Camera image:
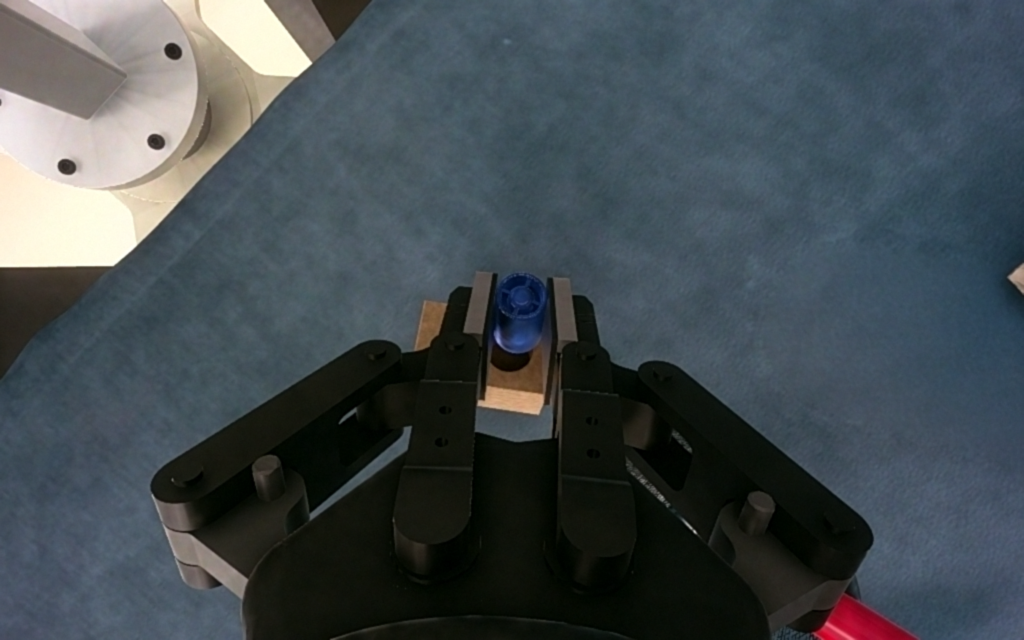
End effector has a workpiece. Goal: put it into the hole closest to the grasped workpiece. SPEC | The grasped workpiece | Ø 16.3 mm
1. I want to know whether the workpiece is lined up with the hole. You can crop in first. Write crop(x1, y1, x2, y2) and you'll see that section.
crop(450, 260, 560, 370)
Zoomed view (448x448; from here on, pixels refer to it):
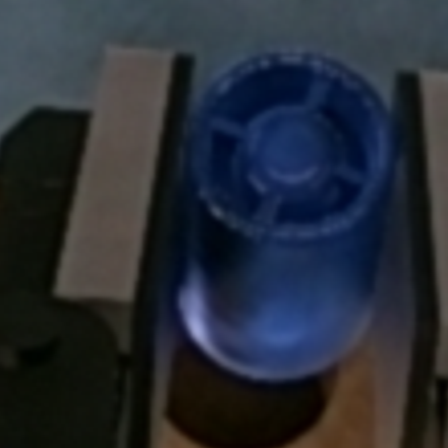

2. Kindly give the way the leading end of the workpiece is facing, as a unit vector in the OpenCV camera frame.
[-0.03, 0.36, 0.93]

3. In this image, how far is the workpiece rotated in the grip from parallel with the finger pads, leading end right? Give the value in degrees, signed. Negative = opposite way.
0

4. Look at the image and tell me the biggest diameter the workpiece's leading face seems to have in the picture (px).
195 px

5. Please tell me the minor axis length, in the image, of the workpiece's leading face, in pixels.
181 px

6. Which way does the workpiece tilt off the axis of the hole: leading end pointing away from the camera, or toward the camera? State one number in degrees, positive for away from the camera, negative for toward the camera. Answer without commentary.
-2

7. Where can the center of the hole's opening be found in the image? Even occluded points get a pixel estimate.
(242, 361)

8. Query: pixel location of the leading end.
(276, 288)

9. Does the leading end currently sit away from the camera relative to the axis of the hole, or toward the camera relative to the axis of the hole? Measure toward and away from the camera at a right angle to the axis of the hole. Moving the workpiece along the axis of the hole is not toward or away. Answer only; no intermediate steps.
away

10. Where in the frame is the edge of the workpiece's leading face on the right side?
(373, 299)
